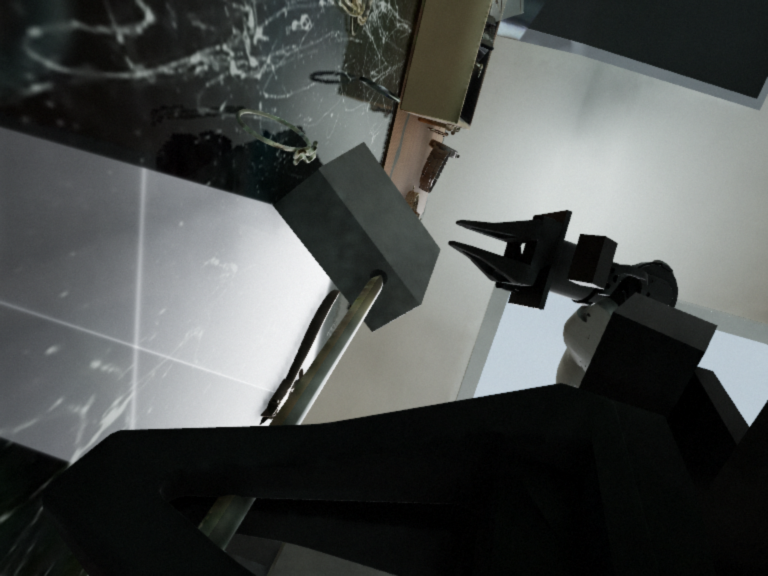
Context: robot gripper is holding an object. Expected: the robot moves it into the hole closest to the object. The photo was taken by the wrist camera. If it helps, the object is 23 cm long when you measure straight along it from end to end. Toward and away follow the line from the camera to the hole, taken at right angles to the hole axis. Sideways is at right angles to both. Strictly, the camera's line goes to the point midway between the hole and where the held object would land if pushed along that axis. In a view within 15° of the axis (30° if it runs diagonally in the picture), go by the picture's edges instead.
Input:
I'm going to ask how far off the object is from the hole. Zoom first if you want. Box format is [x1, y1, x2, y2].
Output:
[330, 230, 430, 330]
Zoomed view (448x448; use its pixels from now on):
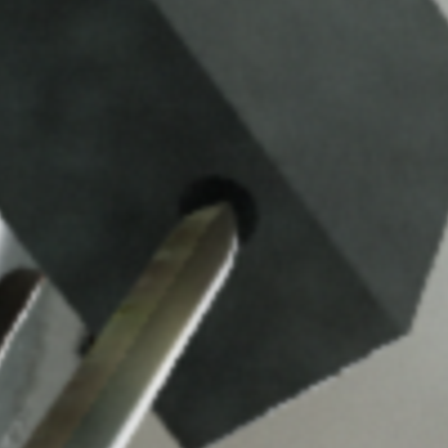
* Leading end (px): [226, 208]
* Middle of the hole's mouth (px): [218, 213]
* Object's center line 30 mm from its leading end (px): [124, 374]
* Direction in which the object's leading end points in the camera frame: [0.21, -0.37, 0.90]
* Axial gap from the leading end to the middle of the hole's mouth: 0.0017 m
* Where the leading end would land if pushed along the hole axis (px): [231, 199]

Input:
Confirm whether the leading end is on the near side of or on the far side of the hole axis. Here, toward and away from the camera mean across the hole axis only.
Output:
Near side

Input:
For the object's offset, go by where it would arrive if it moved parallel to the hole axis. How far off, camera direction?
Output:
1.7 mm too close to the camera.

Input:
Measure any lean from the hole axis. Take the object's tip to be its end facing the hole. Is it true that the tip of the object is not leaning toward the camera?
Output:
Yes
